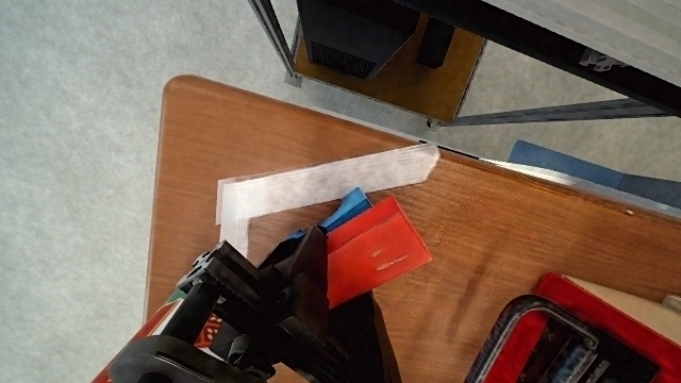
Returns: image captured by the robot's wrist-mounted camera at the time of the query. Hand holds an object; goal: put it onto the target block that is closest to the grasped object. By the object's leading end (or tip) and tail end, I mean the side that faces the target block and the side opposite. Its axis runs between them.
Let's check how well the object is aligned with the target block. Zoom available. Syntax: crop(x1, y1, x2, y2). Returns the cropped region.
crop(220, 100, 470, 350)
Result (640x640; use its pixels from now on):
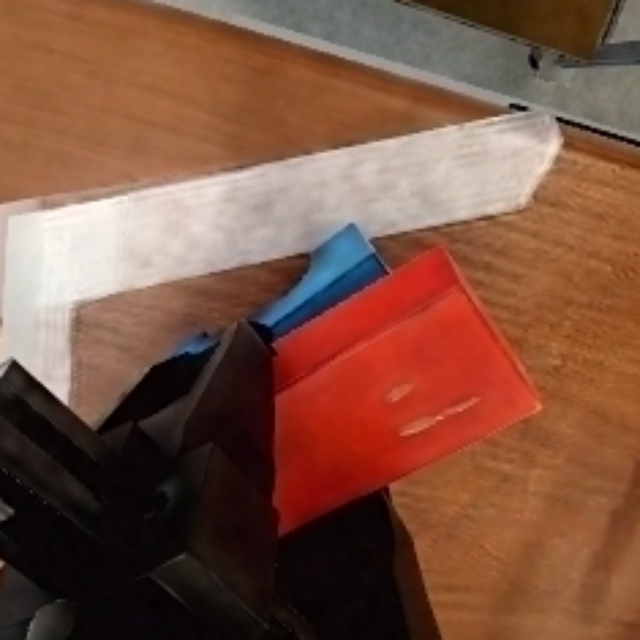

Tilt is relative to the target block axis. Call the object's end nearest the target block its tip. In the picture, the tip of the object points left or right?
right

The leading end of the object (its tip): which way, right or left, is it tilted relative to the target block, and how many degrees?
Right, 5.4°

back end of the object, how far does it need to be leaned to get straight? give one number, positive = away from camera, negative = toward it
-10.0°

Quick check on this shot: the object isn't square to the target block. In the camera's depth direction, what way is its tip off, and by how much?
Toward the camera, 10.0°
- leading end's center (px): x=277, y=413
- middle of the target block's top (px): x=298, y=386
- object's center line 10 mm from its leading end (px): x=275, y=453
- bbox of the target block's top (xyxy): [141, 249, 452, 509]
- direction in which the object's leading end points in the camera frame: [0.00, -0.42, 0.91]
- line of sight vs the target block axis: 29.8°
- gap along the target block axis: 9.8 mm
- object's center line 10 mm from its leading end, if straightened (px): x=279, y=444
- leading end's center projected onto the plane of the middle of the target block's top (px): x=276, y=387
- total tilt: 11.4°
